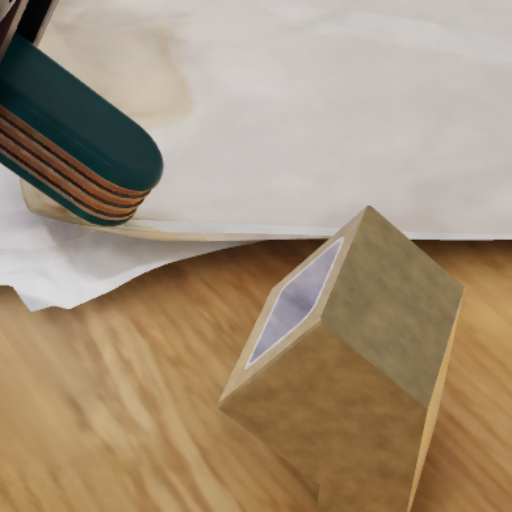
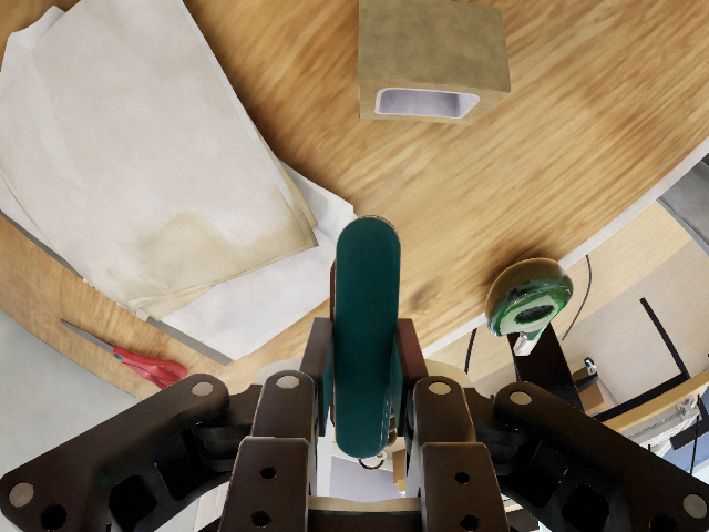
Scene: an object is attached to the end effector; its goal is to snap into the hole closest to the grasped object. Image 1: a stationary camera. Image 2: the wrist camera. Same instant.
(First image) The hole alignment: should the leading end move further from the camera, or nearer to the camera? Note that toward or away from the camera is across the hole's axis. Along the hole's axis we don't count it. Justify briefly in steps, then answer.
The first image: leading end at (147,197), hole at (296,300)
The second image: leading end at (370,215), hole at (425,104)
Let g be the gap along the axis, d the offset away from the first image's camera, and s the offset downward in the first image
s ≈ 2.8 mm
In the first image it looks 35.8 mm out along the axis: 0.98 g + 0.22 d = 35.8
In the second image it looks -17.3 mm across the axis (right is positive): -0.87 d + 0.49 s = -17.3
Solving: g = 31.7 mm, d = 21.5 mm
Final answer: Nearer
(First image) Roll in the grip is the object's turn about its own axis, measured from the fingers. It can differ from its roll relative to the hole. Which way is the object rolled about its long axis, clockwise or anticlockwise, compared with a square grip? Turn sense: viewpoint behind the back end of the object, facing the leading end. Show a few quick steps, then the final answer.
Across its leading end, its midline runs from (129,220) to (166,173)
Square in the fingers, that would run from (130,219) to (165,175)
So it's rolled about 5° anticlockwise
Final answer: Anticlockwise
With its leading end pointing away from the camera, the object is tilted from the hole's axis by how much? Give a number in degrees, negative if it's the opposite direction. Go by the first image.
-3
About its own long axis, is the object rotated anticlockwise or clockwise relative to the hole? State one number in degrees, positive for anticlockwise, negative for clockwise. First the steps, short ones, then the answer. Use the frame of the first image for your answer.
Across its leading end, its midline runs from (129,220) to (166,173)
Matched to the hole, that would run from (130,219) to (165,175)
So it's rolled about 5° anticlockwise
Final answer: +5
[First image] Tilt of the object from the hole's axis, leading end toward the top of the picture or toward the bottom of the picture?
Up
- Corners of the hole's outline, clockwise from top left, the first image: (283,288), (343,235), (310,313), (247,366)
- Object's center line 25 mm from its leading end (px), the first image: (39,119)
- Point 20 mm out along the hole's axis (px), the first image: (215,234)
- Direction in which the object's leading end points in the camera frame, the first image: [0.77, 0.56, 0.32]
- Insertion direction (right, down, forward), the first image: [0.72, 0.59, 0.36]
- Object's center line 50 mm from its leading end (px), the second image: (366,361)
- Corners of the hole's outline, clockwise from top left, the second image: (382,88), (479,96), (458,117), (378,112)
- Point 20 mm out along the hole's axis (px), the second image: (425,172)
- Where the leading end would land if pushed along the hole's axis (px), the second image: (371,118)
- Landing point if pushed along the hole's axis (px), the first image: (270,296)
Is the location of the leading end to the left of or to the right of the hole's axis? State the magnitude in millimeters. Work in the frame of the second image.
Left, 16.1 mm
